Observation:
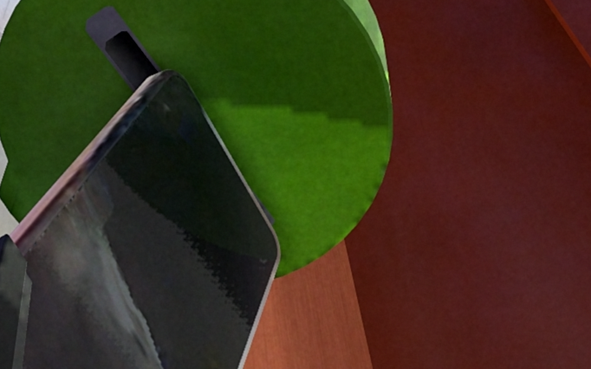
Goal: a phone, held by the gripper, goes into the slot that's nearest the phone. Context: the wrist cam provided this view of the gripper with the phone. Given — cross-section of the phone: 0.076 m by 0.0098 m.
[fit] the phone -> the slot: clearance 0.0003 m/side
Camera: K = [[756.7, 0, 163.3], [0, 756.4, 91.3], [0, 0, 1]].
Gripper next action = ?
Tilt the phone's tail end 7° to the right and 3° toward the viewer, pivoting on its leading end. Turn it 6° anticlockwise, as seen from its tail end. Move the phone 16 mm to the left and 4 mm toward the viewer. Then guide it straight in.
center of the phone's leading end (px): (221, 160)
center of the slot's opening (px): (181, 126)
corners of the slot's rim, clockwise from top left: (101, 44), (125, 28), (258, 204), (234, 216)
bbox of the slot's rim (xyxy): [101, 28, 258, 216]
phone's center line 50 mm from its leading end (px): (171, 250)
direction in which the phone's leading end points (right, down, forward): [0.34, -0.42, 0.84]
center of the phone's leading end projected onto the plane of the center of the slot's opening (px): (223, 153)
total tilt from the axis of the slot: 8°
